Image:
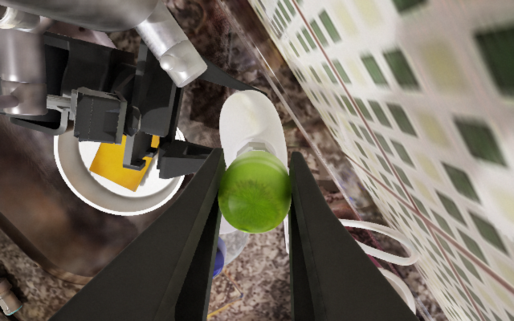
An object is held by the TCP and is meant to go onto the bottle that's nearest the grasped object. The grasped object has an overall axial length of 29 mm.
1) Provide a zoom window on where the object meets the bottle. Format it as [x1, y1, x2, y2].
[190, 90, 320, 220]
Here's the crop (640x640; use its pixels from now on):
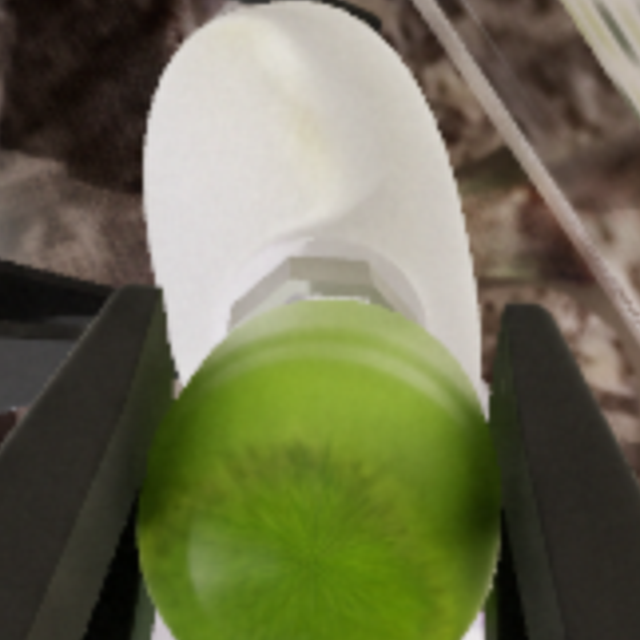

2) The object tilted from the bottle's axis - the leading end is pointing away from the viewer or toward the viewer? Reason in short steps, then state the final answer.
If it were straight, the object would be seen about 19° from end-on
It's seen about 15° from end-on
Its tail end leans 19 - 15 = 4° toward the viewer, so its leading end points away from the viewer
Answer: Away

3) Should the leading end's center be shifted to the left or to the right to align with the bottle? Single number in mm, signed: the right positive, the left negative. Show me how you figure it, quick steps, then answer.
Leading end at [330, 452], bottle at [323, 379]
Gap along the axis ≈ 23.2 mm
Pushed straight on, it lands at [327, 376]
Its miss has a component of 3.9 px to the right
Scale that way ≈ 10.2 px/mm
Offset = 3.9 / 10.2 = 0.4 mm
Answer: -0.4

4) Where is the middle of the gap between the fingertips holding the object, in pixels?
[332, 344]

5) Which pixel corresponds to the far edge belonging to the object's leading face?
[335, 602]

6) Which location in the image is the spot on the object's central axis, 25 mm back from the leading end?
[316, 544]

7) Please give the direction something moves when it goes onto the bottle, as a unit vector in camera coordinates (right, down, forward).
[-0.01, -0.25, 0.97]

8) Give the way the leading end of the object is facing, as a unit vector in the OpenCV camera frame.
[0.04, -0.18, 0.98]

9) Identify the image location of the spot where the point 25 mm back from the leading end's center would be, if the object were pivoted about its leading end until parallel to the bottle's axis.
[335, 571]
